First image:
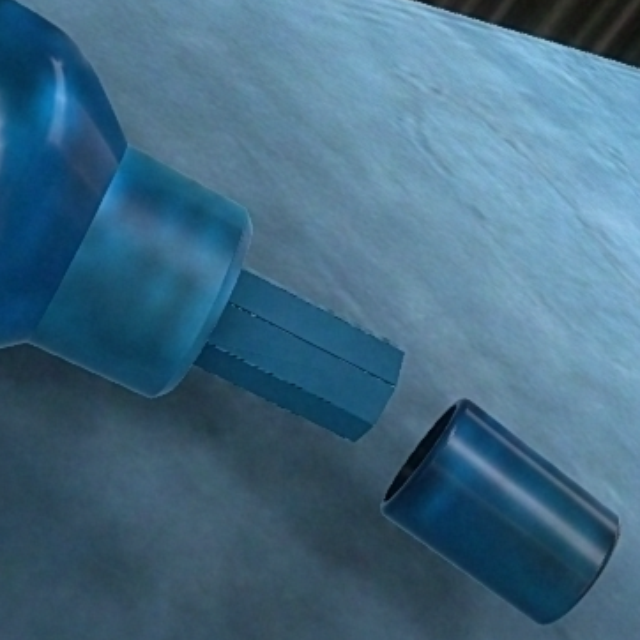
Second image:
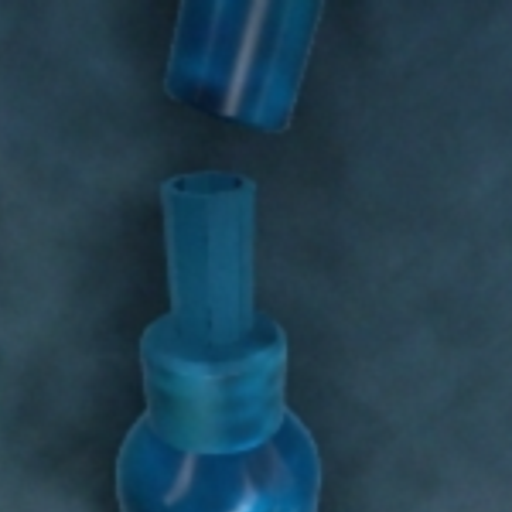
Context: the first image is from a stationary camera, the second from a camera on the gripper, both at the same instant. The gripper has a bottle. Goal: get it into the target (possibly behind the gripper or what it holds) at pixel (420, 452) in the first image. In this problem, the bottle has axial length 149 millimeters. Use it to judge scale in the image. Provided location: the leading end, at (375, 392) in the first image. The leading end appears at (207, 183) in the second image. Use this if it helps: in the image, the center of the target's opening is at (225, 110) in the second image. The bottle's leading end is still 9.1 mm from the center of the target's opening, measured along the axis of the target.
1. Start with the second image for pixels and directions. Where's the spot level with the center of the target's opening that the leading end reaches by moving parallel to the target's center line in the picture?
(224, 114)
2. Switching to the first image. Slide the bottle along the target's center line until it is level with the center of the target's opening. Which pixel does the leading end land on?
(434, 436)
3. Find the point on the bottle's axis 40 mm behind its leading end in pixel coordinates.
(76, 242)
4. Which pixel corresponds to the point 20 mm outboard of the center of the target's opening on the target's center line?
(291, 357)
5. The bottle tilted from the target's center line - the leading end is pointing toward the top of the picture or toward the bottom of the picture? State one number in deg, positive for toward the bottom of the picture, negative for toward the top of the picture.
-10
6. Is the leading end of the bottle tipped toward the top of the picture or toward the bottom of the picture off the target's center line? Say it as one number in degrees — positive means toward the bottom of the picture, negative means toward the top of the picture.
-10
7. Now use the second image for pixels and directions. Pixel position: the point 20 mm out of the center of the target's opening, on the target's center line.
(191, 249)
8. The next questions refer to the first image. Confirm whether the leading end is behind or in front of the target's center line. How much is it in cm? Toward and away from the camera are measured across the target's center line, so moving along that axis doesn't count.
In front, 0.14 cm
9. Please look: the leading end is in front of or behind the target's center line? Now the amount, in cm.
In front, 0.14 cm
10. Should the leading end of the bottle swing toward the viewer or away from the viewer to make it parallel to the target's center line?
Toward
